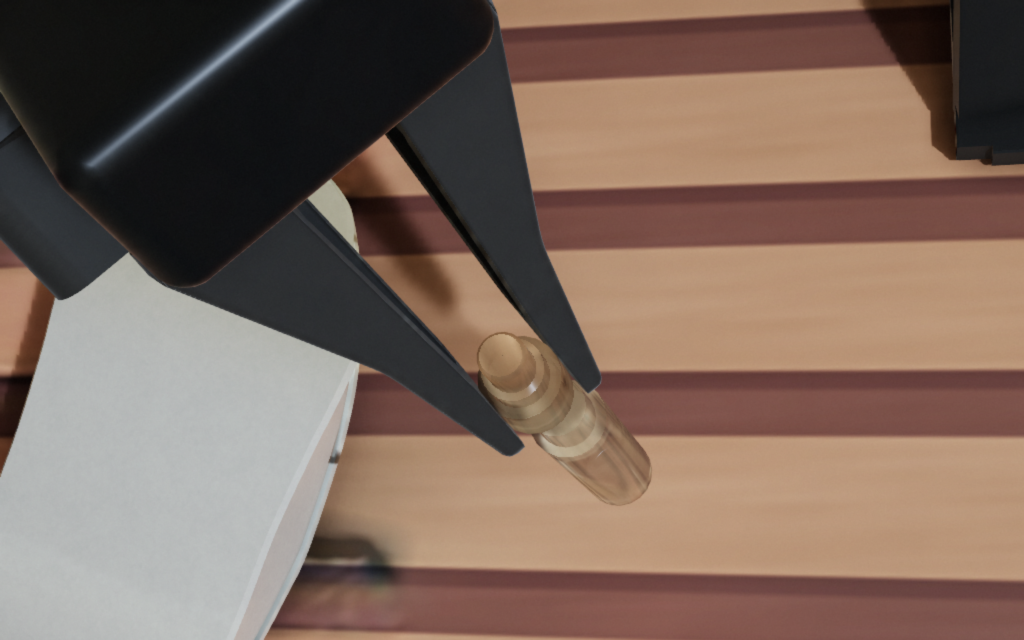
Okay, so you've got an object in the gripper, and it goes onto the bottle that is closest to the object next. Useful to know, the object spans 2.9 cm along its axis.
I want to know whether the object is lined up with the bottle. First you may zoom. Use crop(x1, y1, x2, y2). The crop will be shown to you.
crop(460, 280, 660, 480)
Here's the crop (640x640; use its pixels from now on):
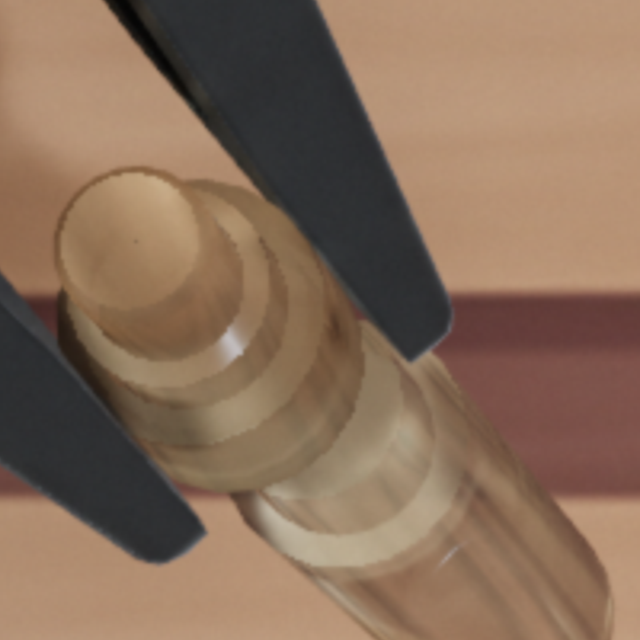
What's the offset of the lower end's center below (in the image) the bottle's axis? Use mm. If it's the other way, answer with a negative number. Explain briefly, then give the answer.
Lower end at x=234, y=363, bottle at x=305, y=403
Gap along the axis ≈ 2.0 mm
Pushed straight on, it lands at x=242, y=371
Its miss has a component of 34.8 px toward the top of the picture
Scale that way ≈ 18.33 px/mm
Offset = 34.8 / 18.33 = 1.9 mm
Final answer: -1.9
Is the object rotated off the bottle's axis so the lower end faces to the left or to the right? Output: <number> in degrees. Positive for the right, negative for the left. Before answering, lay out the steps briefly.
Lower end at x=234, y=363
20 mm back along its center line: x=164, y=281
If it were straight, that would be at x=155, y=278
The difference has a component of 9.7 px to the right
At about 19.65 px/mm, that's 9.7 / 19.65 = 0.5 mm
Its back end leans asin(0.5 / 20) = 1° that way, so its lower end points to the left
Final answer: -1
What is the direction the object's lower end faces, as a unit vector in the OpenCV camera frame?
[0.19, 0.24, 0.95]
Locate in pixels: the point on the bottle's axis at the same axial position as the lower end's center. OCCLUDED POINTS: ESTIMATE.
x=298, y=395
